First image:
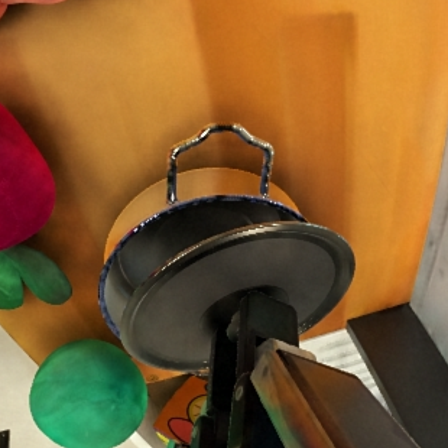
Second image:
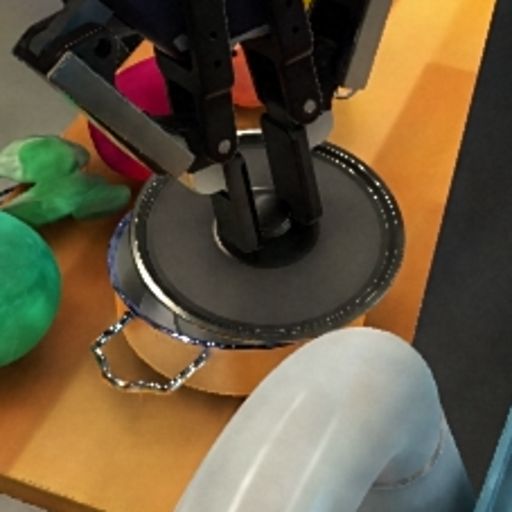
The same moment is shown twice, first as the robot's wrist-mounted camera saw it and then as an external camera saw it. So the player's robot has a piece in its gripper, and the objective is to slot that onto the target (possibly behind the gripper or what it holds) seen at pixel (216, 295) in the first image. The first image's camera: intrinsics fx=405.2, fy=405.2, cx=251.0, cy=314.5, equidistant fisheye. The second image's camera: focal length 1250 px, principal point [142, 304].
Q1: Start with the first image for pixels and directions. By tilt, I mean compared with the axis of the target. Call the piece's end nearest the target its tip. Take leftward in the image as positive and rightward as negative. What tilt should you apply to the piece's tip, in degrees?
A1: -4°
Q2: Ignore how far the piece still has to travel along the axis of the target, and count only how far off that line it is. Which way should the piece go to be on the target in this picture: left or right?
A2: left
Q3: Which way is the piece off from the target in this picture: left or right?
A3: right
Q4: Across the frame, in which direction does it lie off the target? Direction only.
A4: right
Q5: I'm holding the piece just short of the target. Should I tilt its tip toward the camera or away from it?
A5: Away from the camera.
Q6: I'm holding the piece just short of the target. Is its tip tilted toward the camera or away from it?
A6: Toward the camera.
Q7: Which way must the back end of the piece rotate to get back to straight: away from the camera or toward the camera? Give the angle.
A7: Toward the camera, 10°
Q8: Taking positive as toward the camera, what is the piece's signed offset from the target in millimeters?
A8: +1.5 mm
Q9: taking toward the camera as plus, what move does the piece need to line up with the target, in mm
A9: -1.5 mm
